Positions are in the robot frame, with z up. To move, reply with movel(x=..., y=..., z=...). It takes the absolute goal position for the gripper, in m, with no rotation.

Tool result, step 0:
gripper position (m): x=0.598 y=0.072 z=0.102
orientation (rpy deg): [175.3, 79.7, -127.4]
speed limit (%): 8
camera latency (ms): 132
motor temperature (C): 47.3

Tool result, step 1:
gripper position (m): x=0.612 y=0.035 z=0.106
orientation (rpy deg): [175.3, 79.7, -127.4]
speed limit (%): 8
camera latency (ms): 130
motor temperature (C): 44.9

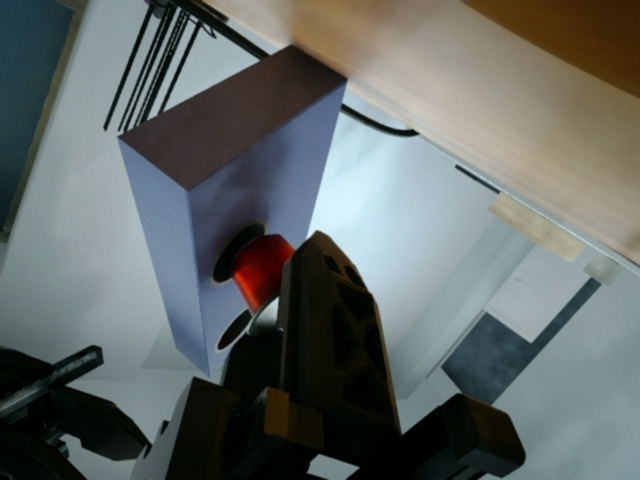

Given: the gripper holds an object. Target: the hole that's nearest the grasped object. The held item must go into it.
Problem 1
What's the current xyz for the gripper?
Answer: x=0.612 y=0.035 z=0.106
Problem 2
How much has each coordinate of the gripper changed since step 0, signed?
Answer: x=0.014 y=-0.037 z=0.004
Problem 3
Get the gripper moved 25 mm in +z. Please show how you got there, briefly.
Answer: Now at x=0.612 y=0.035 z=0.106
Move by x=0.000 y=0.000 z=0.025
x: 0.612 + 0.000 = 0.612
y: 0.035 + 0.000 = 0.035
z: 0.106 + 0.025 = 0.131
Answer: movel(x=0.612, y=0.035, z=0.131)
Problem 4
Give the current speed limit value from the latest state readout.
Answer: 8%
